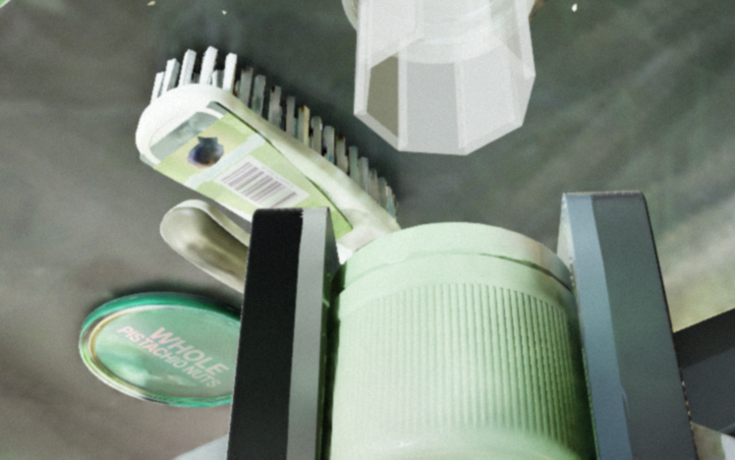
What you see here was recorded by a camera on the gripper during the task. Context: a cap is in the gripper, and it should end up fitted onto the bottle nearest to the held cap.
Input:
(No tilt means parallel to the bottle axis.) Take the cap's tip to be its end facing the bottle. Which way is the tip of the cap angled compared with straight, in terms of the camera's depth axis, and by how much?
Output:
Away from the camera, 4°
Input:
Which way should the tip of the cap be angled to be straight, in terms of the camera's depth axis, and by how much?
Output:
Toward the camera, 4°
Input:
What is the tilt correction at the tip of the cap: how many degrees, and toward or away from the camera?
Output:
4° toward the camera
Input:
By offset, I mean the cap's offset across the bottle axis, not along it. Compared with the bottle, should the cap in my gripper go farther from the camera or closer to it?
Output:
It should go closer to the camera.
